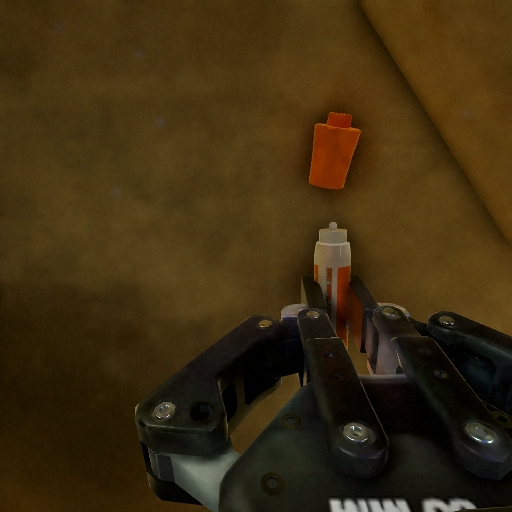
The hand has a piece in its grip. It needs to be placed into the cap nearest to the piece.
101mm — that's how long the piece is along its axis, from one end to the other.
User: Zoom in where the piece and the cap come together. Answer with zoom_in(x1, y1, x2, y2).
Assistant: zoom_in(240, 150, 410, 320)
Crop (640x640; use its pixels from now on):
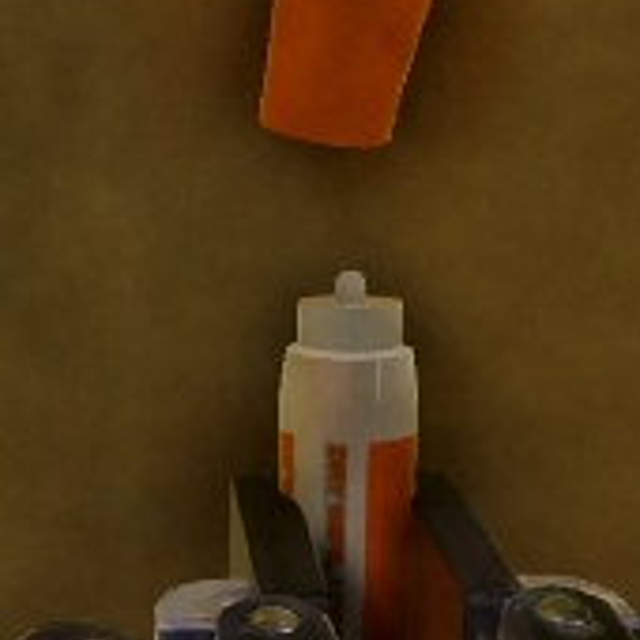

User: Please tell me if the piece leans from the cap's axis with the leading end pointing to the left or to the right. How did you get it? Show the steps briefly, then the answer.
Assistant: Leading end at [350, 270]
30 mm back along its center line: [344, 501]
If it were straight, that would be at [301, 477]
The difference has a component of 45.5 px to the right
At about 7.73 px/mm, that's 45.5 / 7.73 = 5.9 mm
Its rear end leans asin(5.9 / 30) = 11° that way, so its leading end points to the left
=> left

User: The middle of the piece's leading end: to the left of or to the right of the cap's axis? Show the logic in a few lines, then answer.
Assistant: Leading end at [350, 270], cap at [323, 128]
Gap along the axis ≈ 17.2 mm
Pushed straight in, it lands at [382, 134]
Its miss has a component of 59.6 px to the right
Scale that way ≈ 8.64 px/mm
Offset = 59.6 / 8.64 = 6.9 mm
=> right

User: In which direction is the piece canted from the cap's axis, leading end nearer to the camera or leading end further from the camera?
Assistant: further

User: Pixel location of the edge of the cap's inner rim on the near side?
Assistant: [318, 141]

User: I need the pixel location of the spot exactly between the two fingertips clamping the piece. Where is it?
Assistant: [332, 535]

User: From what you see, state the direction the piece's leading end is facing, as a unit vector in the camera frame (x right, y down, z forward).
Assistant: [-0.03, -0.98, -0.22]

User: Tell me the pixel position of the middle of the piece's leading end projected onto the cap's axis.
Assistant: [294, 264]
